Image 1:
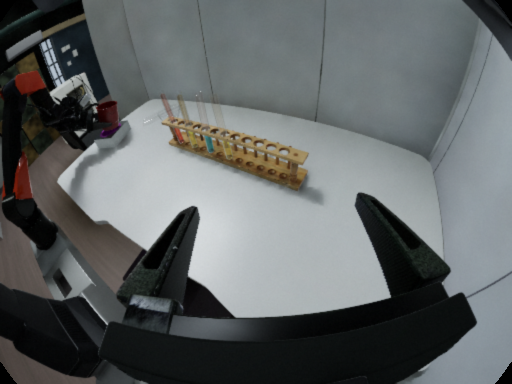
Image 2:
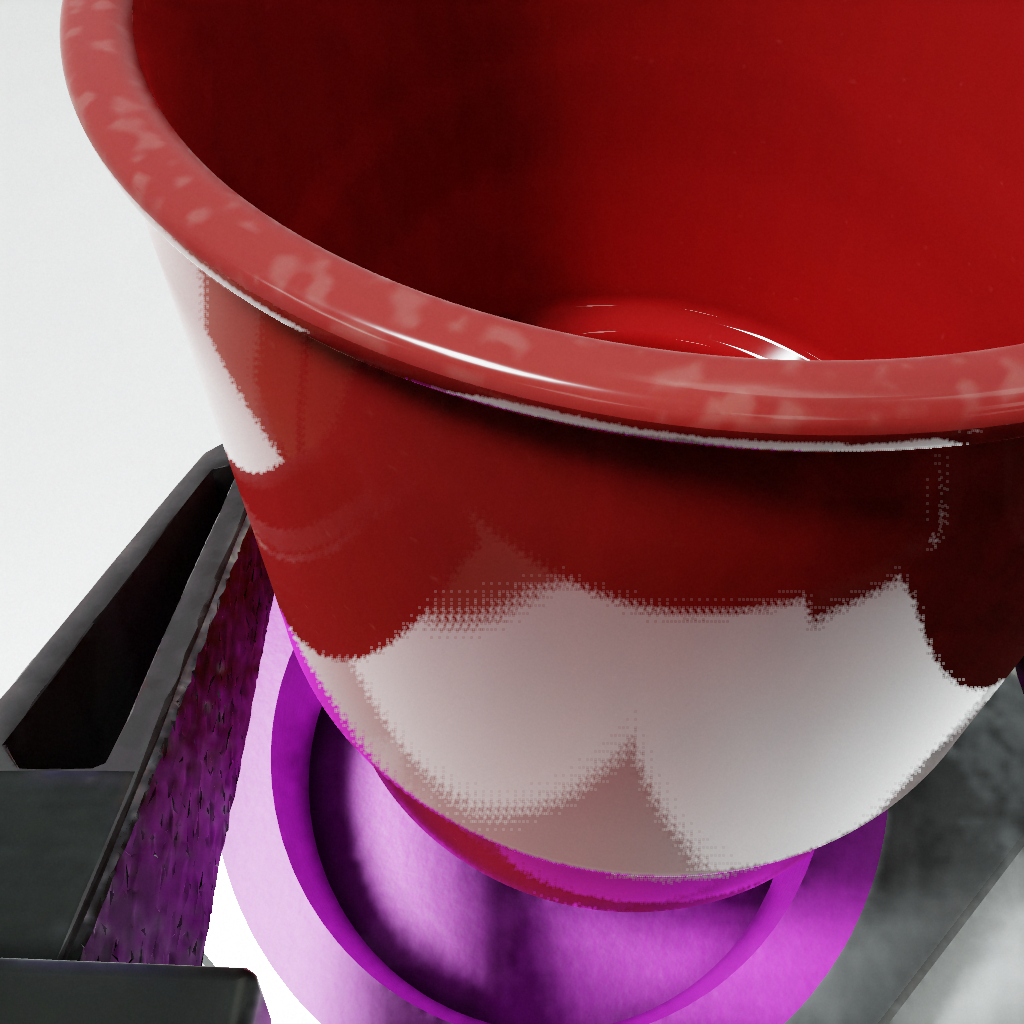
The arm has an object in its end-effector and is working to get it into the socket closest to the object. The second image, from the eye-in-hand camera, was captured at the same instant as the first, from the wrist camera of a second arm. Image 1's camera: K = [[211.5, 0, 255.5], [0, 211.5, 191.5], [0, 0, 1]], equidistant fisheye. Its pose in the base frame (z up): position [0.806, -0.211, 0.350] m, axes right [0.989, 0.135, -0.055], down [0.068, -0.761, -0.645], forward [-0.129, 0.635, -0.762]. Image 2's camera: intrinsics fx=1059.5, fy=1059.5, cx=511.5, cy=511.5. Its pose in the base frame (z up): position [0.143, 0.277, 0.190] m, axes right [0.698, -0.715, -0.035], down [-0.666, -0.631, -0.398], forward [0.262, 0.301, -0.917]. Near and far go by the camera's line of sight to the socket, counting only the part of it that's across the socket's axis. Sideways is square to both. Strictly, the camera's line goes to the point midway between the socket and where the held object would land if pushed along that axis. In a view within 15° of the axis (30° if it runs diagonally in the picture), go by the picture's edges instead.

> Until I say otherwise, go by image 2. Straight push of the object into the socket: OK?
Not yet. Swing the object's top 2° left and 14° down in the image, pivoting on its lower end. Shift the object 8.9 mm left and 8.3 mm down in the image. Then slide it straight in.
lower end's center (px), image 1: [110, 126]
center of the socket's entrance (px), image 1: [110, 129]
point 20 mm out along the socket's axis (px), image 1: [108, 125]
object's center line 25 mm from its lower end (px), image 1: [109, 120]
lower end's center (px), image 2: [614, 643]
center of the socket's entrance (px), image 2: [546, 732]
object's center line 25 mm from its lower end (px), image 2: [632, 528]
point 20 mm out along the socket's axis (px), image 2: [545, 698]
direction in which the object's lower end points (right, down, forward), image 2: [0.00, 0.60, 0.80]
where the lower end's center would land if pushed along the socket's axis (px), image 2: [608, 673]
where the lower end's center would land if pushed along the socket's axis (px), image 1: [112, 129]
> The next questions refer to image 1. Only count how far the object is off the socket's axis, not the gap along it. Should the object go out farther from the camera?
Yes
